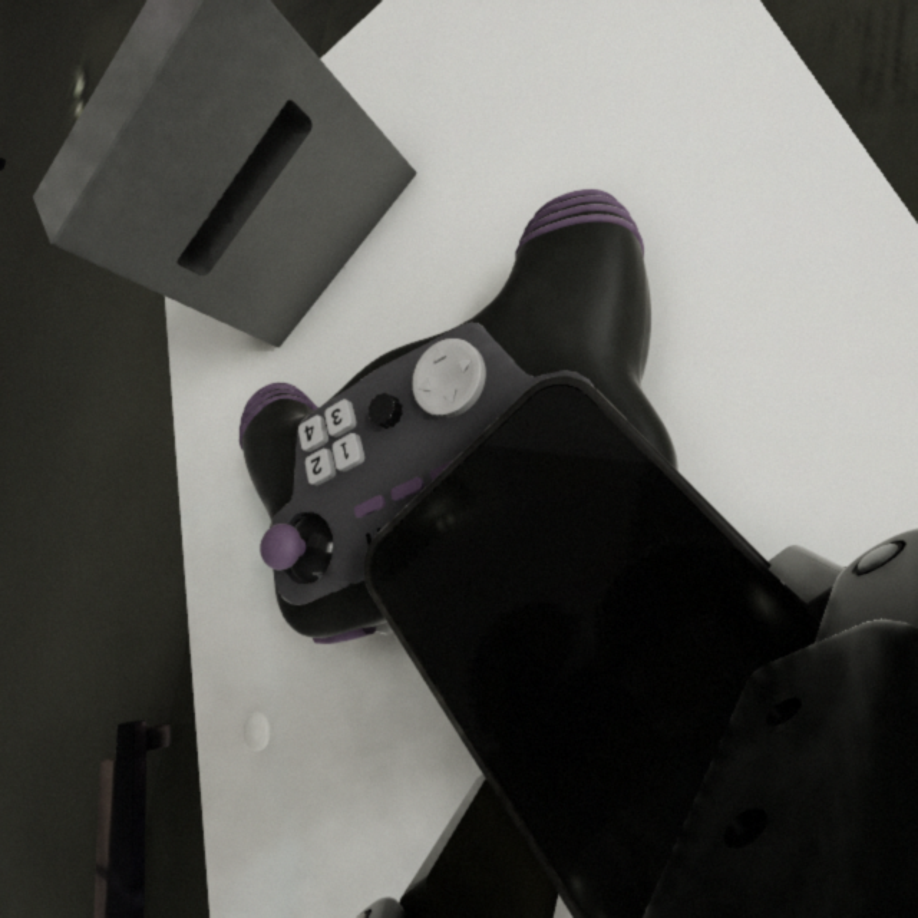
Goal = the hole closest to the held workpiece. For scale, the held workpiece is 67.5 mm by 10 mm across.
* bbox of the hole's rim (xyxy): [175, 97, 315, 278]
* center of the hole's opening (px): [244, 194]
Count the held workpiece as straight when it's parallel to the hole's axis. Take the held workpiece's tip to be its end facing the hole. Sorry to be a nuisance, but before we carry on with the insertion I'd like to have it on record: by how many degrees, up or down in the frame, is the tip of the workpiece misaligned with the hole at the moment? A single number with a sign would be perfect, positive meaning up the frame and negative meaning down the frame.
+5.7°
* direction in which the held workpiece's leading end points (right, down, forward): [-0.58, -0.73, 0.36]
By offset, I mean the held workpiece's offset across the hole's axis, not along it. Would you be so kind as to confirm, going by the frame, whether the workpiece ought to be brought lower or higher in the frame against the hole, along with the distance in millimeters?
Lower, 3 mm
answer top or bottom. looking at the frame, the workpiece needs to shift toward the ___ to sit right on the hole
bottom
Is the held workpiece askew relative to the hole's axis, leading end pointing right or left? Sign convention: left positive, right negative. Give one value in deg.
2.0
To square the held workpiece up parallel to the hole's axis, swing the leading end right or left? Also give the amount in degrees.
2.0° right
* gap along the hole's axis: 13.9 cm
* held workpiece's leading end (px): [455, 466]
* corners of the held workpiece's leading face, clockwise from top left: [360, 547], [543, 371], [554, 382], [382, 546]
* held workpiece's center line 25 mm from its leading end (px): [524, 554]
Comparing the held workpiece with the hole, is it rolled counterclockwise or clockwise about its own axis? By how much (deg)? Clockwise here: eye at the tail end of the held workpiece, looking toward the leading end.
1.4° clockwise
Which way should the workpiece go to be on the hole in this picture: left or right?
right
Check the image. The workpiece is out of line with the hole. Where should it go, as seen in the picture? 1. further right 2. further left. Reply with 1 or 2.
1
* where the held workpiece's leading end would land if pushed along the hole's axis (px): [237, 188]
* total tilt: 6.0°
